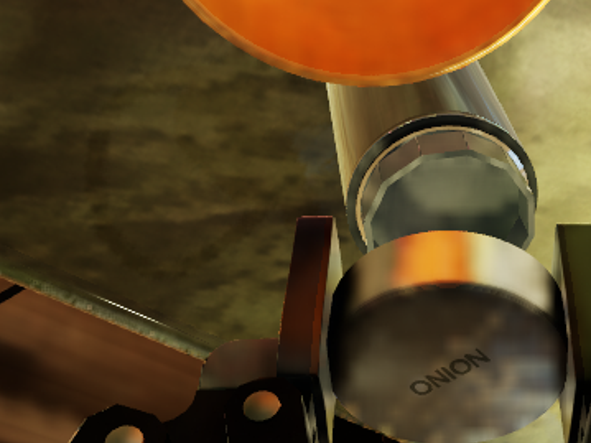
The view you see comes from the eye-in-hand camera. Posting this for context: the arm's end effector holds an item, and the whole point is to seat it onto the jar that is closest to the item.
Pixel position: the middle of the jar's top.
x=451, y=228
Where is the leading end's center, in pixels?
x=448, y=320
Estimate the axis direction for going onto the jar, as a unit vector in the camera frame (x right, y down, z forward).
[-0.20, -0.57, 0.80]
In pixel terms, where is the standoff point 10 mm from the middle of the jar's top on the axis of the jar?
x=459, y=254
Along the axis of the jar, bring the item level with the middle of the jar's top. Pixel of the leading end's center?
x=423, y=231
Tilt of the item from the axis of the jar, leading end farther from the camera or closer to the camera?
closer
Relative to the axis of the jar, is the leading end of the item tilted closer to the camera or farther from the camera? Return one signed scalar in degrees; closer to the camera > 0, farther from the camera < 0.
+6
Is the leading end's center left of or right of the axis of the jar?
left
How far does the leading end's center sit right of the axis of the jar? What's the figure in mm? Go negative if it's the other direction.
-5.9
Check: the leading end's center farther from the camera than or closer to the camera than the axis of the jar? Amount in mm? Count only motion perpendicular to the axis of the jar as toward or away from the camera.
1.5 mm closer
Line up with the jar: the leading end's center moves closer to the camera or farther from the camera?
farther
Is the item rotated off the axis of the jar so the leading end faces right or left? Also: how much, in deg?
11° right
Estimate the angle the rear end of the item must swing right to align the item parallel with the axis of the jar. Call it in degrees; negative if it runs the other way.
+11
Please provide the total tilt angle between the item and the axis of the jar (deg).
13
